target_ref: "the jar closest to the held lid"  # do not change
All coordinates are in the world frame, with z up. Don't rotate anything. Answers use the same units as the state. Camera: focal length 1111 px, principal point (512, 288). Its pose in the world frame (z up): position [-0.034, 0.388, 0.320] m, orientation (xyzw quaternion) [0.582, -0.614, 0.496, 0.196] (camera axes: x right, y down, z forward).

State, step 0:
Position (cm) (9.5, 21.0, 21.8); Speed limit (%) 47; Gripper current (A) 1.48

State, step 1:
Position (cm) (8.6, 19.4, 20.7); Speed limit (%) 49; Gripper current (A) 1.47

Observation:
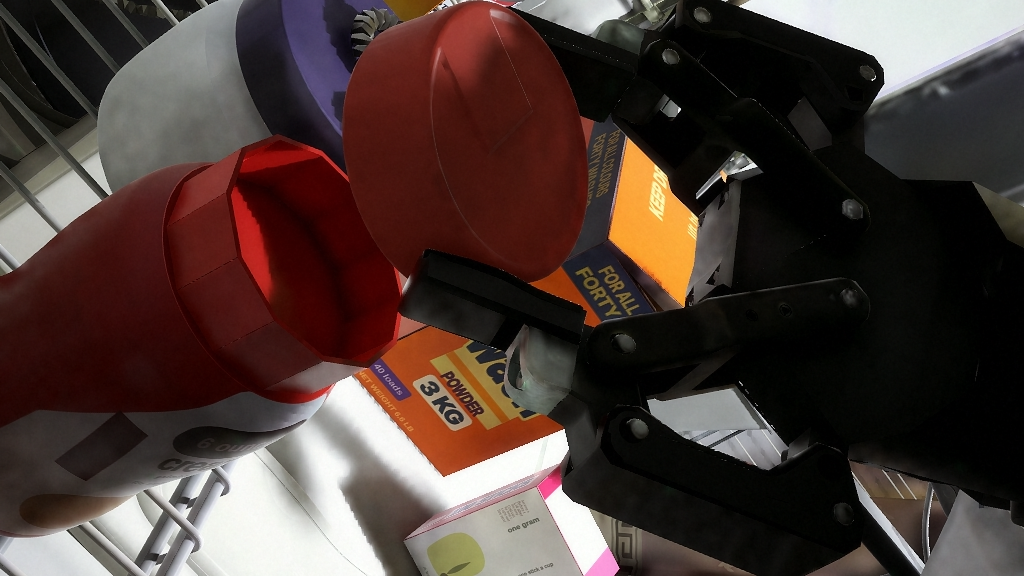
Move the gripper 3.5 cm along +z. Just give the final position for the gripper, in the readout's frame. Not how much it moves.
(8.6, 19.4, 24.2)

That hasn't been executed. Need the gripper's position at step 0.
(9.5, 21.0, 21.8)

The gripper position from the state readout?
(8.6, 19.4, 20.7)

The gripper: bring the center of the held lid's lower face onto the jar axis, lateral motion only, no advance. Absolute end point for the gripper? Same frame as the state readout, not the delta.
(7.2, 20.7, 20.7)
